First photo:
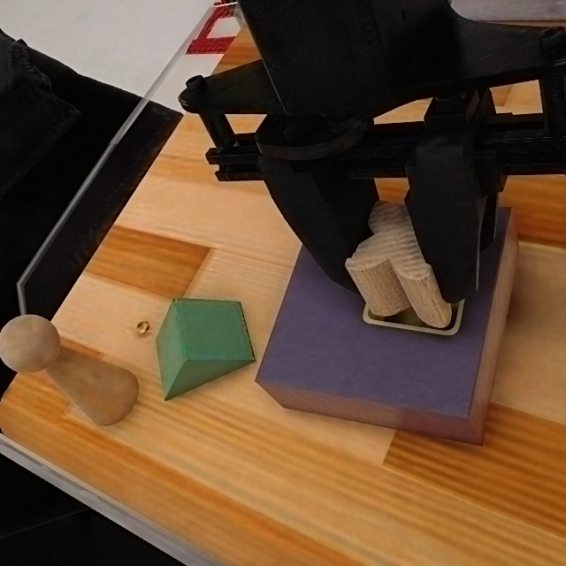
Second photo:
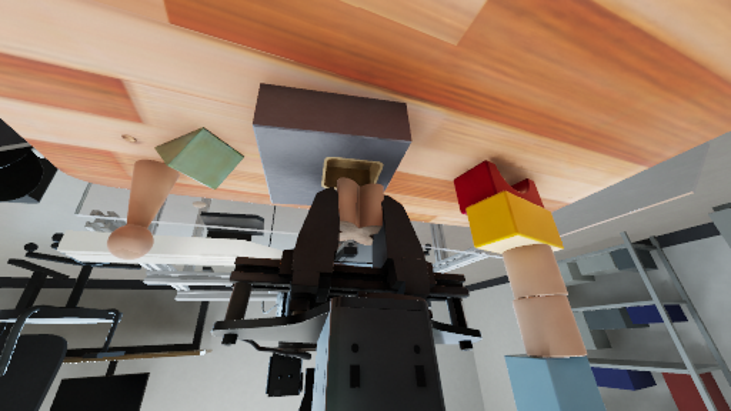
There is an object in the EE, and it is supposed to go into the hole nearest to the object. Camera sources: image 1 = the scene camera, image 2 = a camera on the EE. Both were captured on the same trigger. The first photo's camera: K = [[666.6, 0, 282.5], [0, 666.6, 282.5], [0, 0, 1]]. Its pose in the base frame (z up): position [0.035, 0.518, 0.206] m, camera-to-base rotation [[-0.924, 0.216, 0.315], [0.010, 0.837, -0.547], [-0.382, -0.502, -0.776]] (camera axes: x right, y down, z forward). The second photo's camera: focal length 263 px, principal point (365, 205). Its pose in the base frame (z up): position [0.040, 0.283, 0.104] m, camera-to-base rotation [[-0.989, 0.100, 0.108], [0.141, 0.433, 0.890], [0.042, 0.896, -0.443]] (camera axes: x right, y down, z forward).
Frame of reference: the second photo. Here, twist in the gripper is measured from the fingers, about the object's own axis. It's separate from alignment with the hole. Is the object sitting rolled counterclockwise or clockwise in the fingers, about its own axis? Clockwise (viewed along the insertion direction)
clockwise
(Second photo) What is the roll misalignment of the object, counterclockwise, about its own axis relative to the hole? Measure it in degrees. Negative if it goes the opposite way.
-5
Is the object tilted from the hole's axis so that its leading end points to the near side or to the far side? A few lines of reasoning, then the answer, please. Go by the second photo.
Leading end at (356, 193)
20 mm back along its center line: (356, 226)
If it were straight, that would be at (357, 227)
The difference has a component of 1.1 px to the near side
At about 0.71 px/mm, that's 1.1 / 0.71 = 1.5 mm
Its rear end leans asin(1.5 / 20) = 4° that way, so its leading end points to the far side
So: far side
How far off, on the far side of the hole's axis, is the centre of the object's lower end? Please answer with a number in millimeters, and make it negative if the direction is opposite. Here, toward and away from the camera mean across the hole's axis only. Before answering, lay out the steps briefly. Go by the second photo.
The second photo: leading end at (356, 193), hole at (351, 176)
The first photo: leading end at (420, 286), hole at (418, 285)
Let g be the gap along the axis, d the offset away from the second photo's camera, and s the offset to the right in the second photo
s ≈ 2.7 mm
In the second photo it looks 9.8 mm out along the axis: 0.84 g + 0.54 d - 0.01 s = 9.8
In the first photo it looks -0.5 mm out along the axis: 0.55 g - 0.77 d - 0.33 s = -0.5
Solving: g = 8.2 mm, d = 5.4 mm
So: 5.4
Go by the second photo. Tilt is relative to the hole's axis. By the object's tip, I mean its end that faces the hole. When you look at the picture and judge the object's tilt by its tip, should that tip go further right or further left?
The tip should go further left.
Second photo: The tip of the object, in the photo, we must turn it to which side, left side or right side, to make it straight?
left
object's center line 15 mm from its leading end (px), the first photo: (406, 257)
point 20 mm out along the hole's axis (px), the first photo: (402, 252)
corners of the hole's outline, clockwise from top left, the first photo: (386, 245), (471, 250), (453, 331), (365, 321)
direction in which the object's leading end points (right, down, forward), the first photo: [0.41, 0.56, 0.72]
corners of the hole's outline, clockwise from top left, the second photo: (327, 158), (382, 163), (370, 190), (323, 187)
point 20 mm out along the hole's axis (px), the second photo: (351, 208)
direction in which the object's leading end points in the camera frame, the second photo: [0.00, -0.86, 0.51]
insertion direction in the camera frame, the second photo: [-0.04, -0.90, 0.44]
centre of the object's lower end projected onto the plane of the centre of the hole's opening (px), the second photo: (356, 181)
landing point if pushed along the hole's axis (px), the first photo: (426, 299)
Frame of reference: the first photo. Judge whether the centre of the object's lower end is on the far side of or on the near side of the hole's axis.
near side
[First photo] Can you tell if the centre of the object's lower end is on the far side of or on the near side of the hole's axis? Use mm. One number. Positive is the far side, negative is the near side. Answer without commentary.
-5.9
